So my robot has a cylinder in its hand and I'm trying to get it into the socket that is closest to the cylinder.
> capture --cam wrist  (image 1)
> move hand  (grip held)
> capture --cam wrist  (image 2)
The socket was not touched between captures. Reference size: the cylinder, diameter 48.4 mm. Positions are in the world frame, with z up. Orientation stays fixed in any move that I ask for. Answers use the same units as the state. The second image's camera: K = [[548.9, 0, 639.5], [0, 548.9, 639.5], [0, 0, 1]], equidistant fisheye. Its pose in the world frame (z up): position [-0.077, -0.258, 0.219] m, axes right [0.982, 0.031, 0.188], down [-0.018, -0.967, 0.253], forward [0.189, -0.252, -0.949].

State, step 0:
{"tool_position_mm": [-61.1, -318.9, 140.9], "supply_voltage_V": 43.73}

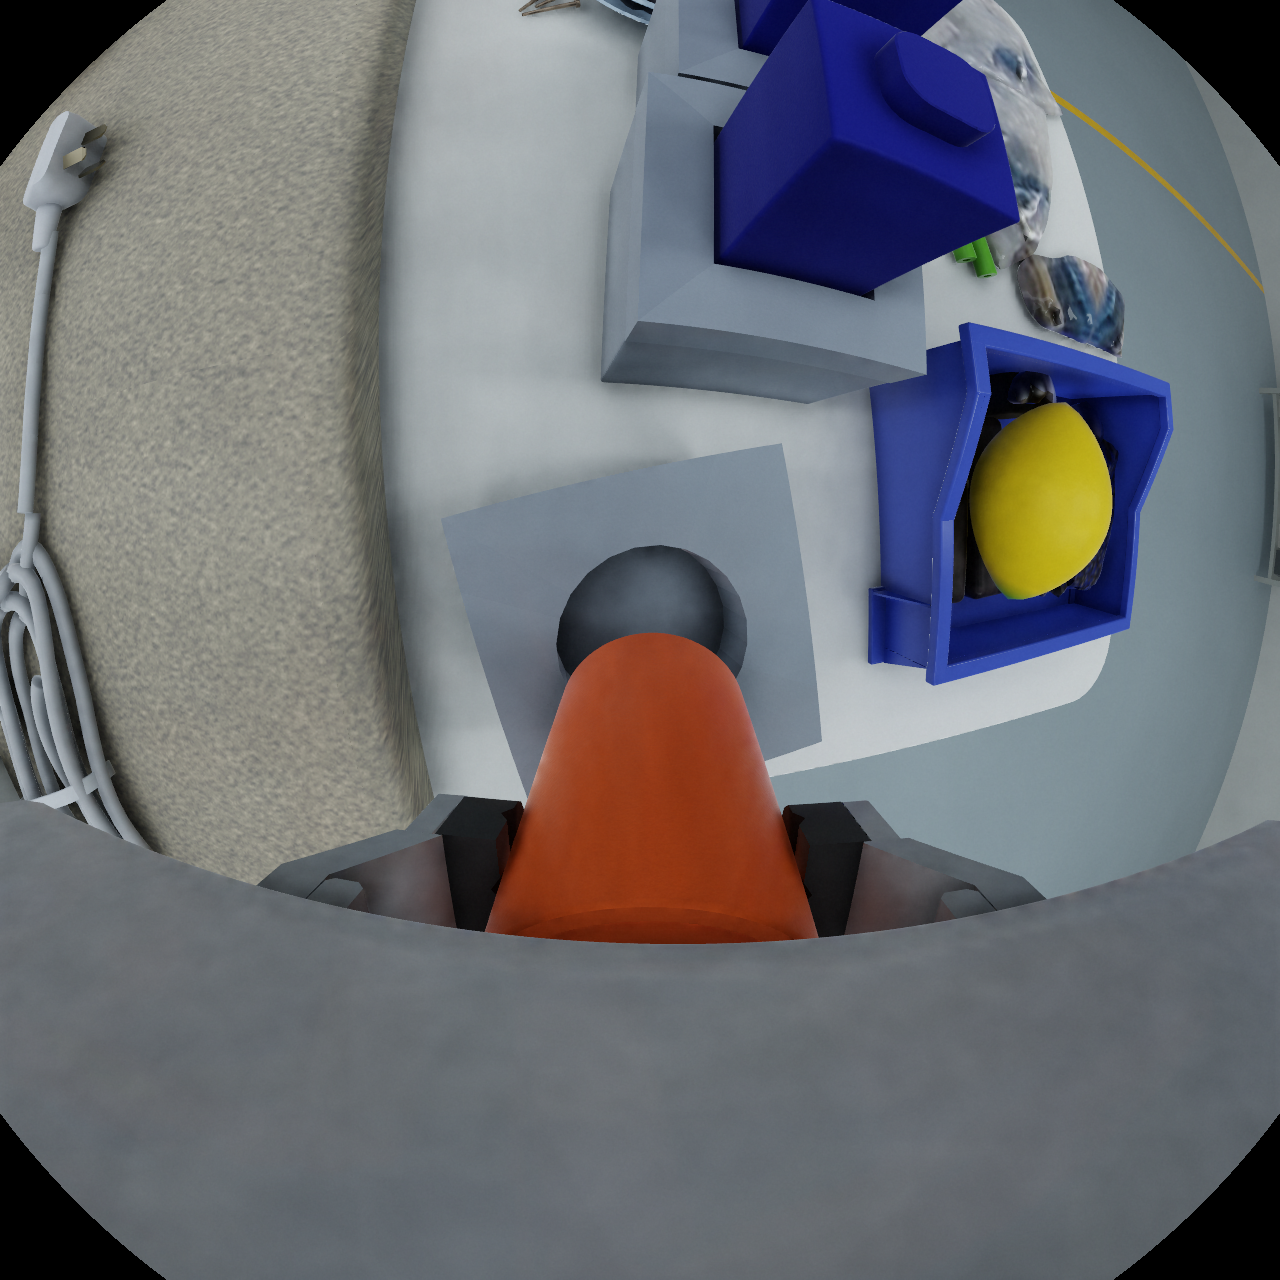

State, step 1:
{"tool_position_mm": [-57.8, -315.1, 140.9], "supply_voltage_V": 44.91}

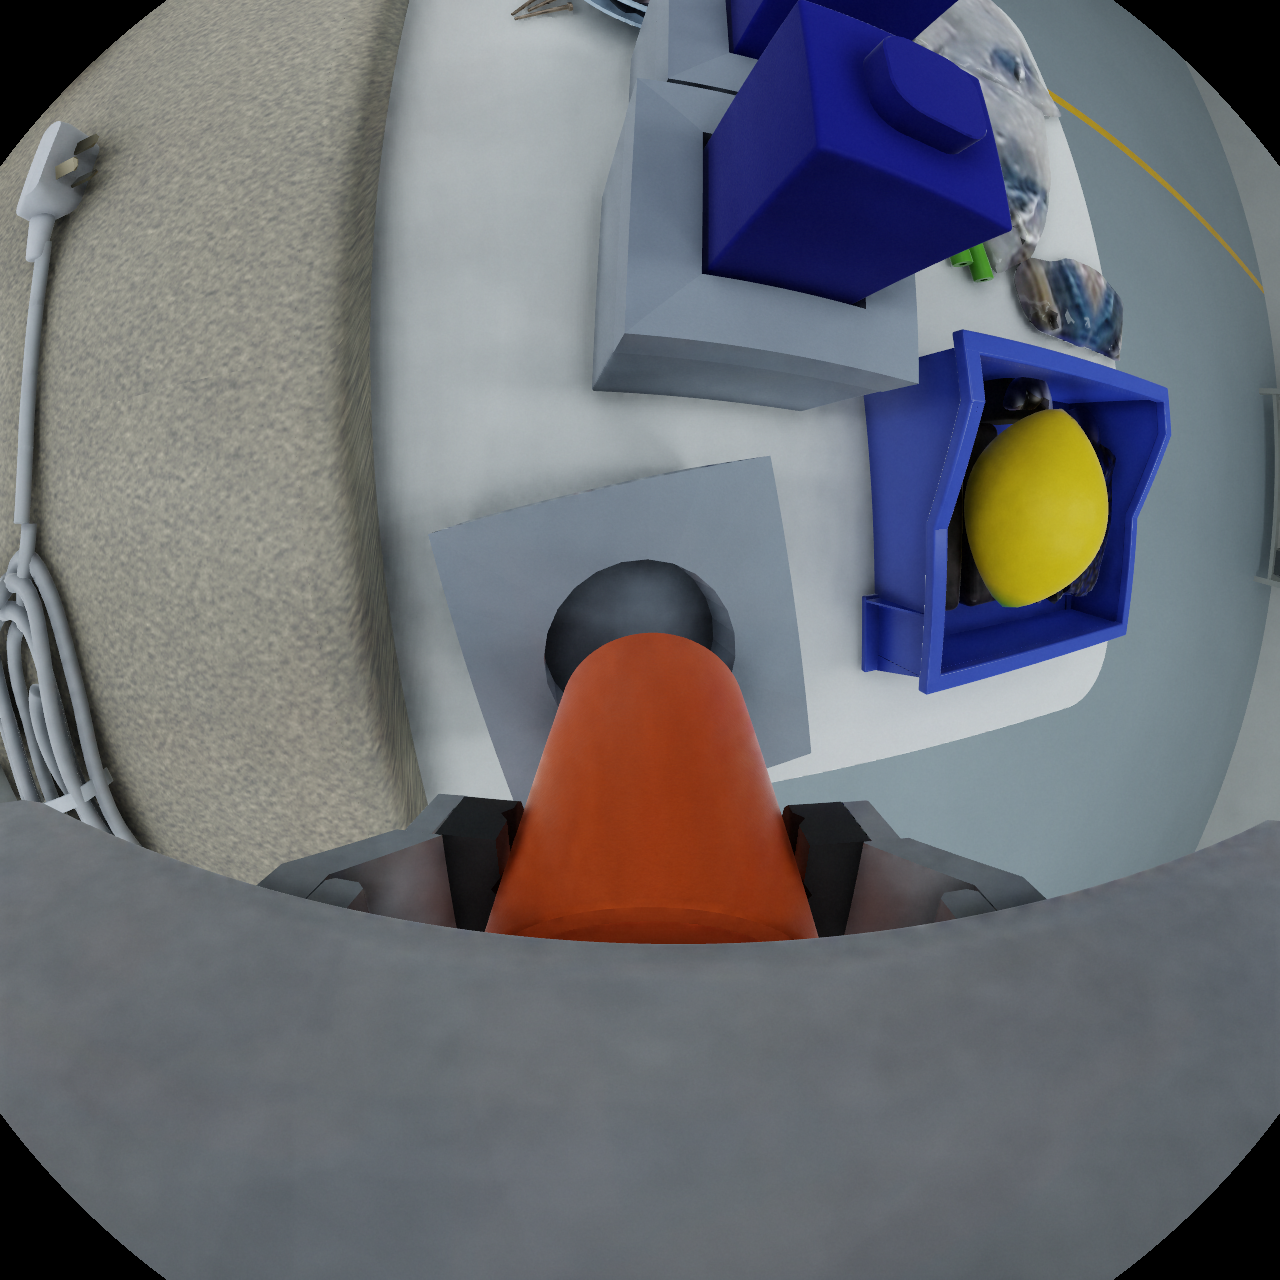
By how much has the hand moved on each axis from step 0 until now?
[3.3, 3.8, 0.0]

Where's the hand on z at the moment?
140.9 mm

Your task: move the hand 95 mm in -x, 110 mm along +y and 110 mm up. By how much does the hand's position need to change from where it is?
[-95.0, 110.0, 110.0]
